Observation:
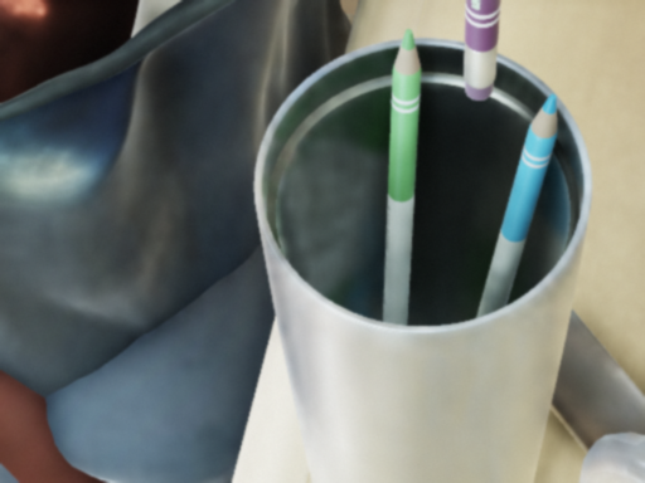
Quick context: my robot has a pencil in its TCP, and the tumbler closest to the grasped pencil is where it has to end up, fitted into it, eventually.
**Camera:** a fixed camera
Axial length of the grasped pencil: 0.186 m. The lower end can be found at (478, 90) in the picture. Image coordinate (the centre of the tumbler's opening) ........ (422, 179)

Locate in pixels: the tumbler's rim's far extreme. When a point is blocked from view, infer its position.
(426, 42)
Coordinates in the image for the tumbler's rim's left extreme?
(261, 175)
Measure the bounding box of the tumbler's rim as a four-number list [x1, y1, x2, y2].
[261, 43, 584, 325]
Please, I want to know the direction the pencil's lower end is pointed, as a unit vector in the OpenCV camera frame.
[0.04, 0.45, 0.89]
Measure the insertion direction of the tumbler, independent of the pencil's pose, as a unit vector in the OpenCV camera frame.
[0.04, 0.45, 0.89]
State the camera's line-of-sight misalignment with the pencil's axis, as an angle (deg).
31
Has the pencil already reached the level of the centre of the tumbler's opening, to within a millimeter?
No
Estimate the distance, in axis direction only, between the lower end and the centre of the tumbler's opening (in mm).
45.0
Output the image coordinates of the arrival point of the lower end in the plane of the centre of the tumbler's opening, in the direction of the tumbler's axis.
(474, 190)
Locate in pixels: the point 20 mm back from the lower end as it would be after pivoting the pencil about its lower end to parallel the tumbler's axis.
(481, 40)
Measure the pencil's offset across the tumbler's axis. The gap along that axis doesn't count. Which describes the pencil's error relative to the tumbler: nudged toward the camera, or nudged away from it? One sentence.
It's nudged toward the camera.
